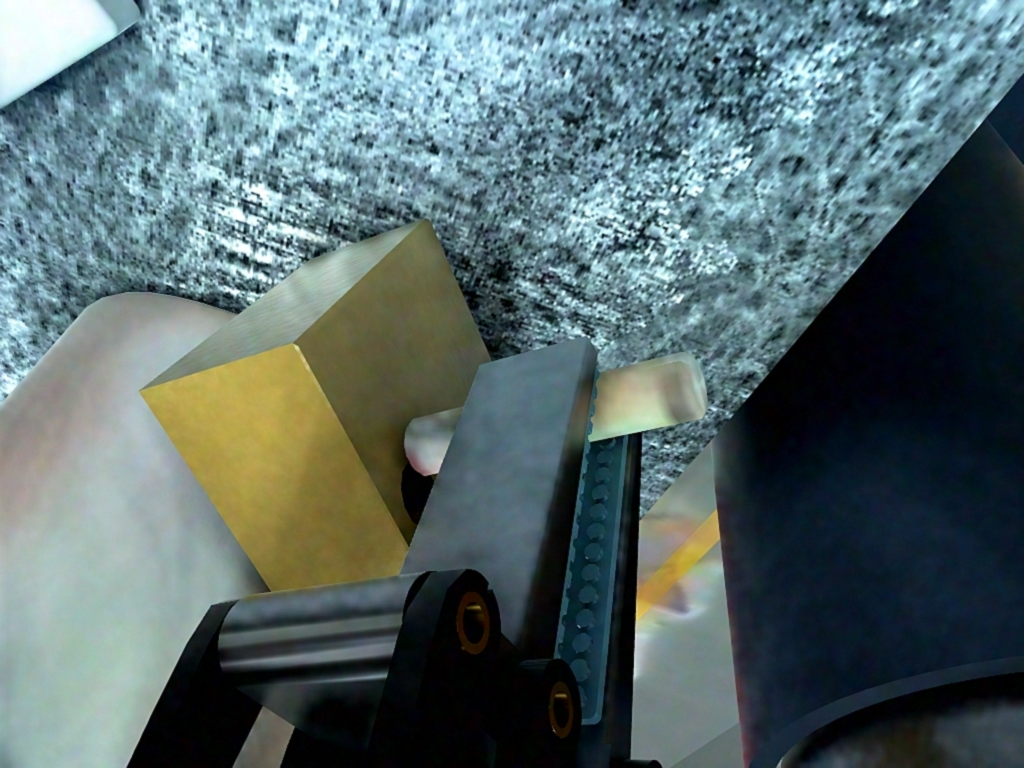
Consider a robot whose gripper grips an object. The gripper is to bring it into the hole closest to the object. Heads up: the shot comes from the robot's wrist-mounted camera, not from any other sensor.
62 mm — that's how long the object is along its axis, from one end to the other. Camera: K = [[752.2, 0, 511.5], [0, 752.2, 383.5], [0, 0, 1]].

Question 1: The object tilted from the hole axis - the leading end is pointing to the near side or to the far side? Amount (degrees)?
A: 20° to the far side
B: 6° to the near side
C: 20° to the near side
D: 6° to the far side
D
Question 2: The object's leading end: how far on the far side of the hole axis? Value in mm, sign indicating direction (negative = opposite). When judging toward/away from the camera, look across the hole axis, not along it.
0
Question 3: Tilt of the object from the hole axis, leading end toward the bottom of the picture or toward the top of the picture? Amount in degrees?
0°
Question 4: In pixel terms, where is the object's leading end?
x=418, y=447
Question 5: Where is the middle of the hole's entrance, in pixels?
x=419, y=493
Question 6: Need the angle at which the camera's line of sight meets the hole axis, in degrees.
61°
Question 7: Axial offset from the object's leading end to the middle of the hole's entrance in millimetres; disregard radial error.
2 mm
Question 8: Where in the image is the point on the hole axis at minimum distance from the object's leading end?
x=427, y=491
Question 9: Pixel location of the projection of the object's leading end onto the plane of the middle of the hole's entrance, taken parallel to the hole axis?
x=410, y=449
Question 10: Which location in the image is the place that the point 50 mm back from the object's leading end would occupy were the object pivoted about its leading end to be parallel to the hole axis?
x=642, y=395
